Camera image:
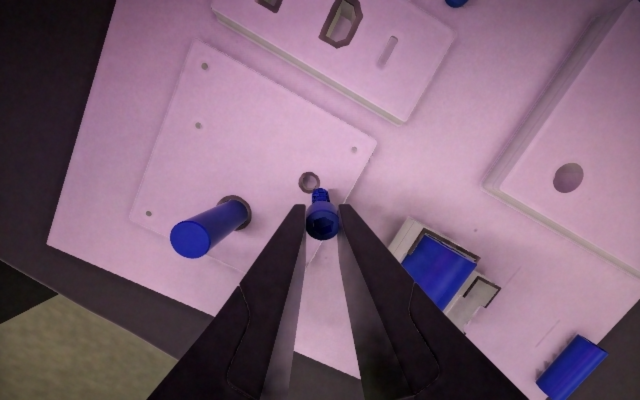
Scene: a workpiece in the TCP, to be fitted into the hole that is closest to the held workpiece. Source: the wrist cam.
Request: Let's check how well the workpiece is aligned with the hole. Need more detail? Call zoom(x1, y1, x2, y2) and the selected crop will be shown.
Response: zoom(260, 160, 360, 260)
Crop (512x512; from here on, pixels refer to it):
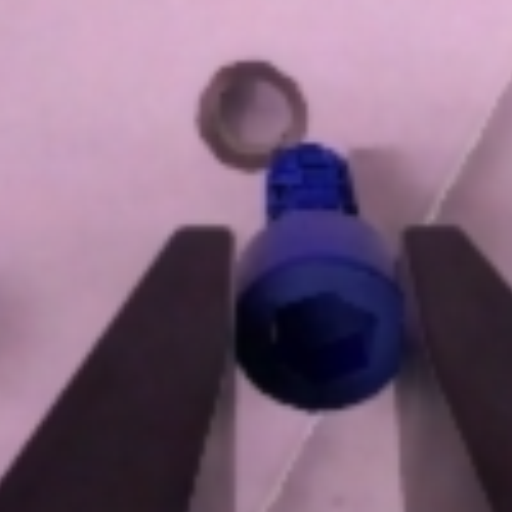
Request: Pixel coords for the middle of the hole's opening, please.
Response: [252, 117]
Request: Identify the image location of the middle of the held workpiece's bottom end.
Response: [308, 181]
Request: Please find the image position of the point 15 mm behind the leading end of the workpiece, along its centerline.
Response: [312, 252]
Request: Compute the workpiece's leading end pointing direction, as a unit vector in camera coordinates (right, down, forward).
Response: [-0.02, -0.41, 0.91]
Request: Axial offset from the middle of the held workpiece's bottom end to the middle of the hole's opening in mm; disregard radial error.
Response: Can't tell exactly when looking along the axis: probably 17 to 29 mm. A side view would settle it.
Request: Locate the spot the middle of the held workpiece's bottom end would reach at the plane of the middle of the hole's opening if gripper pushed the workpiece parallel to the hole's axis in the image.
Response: [307, 151]
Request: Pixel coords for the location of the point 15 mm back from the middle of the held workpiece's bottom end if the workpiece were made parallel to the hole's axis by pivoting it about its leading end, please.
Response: [310, 213]
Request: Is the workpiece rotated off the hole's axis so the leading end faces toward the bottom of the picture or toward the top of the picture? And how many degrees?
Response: 13 degrees up
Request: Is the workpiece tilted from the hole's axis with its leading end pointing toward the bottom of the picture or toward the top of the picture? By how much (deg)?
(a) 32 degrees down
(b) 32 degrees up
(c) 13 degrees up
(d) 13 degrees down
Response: c
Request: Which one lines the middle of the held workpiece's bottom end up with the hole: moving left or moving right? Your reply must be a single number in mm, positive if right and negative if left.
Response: -6.2
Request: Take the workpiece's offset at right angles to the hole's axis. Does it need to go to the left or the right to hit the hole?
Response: left
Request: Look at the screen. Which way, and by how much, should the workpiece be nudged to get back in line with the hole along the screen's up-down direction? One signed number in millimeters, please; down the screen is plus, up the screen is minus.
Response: -3.9 mm
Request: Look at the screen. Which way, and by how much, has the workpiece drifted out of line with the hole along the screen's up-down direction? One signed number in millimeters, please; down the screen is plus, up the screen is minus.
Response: +3.9 mm
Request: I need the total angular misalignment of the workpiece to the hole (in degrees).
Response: 13
